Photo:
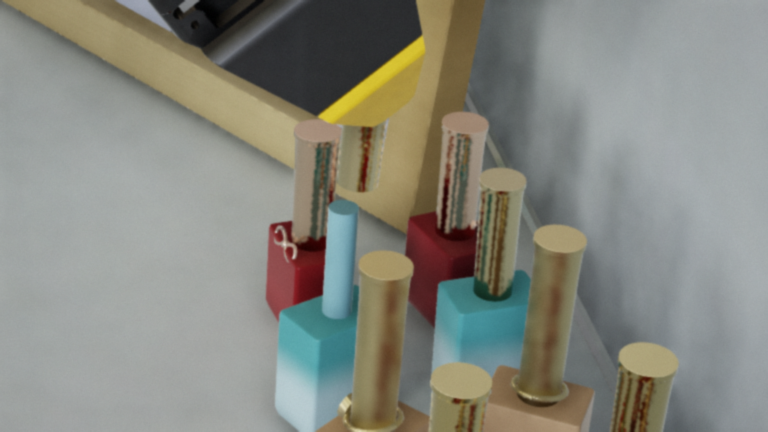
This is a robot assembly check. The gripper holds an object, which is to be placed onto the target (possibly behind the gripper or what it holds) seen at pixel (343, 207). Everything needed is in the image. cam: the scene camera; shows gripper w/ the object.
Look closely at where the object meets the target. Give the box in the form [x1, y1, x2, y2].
[290, 80, 460, 250]
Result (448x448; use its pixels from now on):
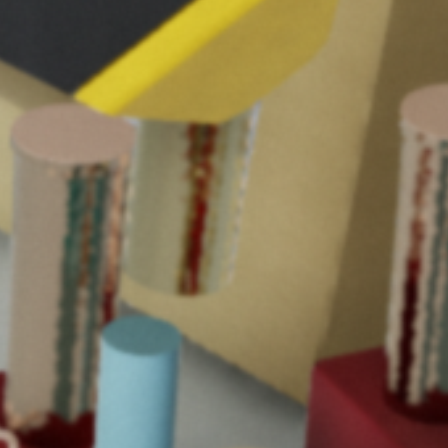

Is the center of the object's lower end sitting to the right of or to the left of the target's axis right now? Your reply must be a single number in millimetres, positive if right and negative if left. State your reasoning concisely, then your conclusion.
Lower end at [177, 270], target at [142, 335]
Gap along the axis ≈ 10.5 mm
Pushed straight on, it lands at [171, 350]
Its miss has a component of 30.6 px right
Scale that way ≈ 8.69 px/mm
Offset = 30.6 / 8.69 = 3.5 mm
Final answer: 3.5

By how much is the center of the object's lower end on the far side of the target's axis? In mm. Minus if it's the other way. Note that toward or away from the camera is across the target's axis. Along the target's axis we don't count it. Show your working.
Lower end at [177, 270], target at [142, 335]
Gap along the axis ≈ 10.5 mm
Pushed straight on, it lands at [171, 350]
Its miss has a component of 12.1 px to the near side
Scale that way ≈ 4.34 px/mm
Offset = 12.1 / 4.34 = 2.8 mm
Final answer: -2.8
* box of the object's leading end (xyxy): [122, 245, 232, 296]
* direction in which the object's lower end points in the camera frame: [-0.11, 0.88, 0.47]
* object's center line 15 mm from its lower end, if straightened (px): [186, 154]
